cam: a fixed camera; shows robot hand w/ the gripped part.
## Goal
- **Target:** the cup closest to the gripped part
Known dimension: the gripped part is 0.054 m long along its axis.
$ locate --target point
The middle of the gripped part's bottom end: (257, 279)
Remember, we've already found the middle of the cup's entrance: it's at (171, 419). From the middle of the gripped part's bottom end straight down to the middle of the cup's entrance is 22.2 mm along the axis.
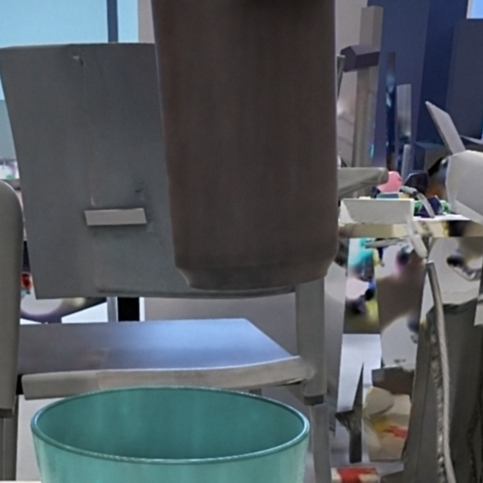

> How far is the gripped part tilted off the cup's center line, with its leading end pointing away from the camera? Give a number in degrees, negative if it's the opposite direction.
1

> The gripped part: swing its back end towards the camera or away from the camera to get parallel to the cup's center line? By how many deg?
1 degree away

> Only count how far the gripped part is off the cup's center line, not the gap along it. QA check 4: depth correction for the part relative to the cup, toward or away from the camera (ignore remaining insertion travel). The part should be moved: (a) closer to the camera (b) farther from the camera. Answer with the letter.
a

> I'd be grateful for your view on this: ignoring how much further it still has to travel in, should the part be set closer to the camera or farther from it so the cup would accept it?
closer

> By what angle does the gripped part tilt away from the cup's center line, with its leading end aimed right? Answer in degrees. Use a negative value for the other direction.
5
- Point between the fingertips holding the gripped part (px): (256, 7)
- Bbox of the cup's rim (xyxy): [38, 388, 302, 462]
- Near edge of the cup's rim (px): (163, 462)
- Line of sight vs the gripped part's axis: 83 degrees
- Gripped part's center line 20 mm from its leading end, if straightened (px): (261, 151)
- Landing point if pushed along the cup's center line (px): (253, 405)
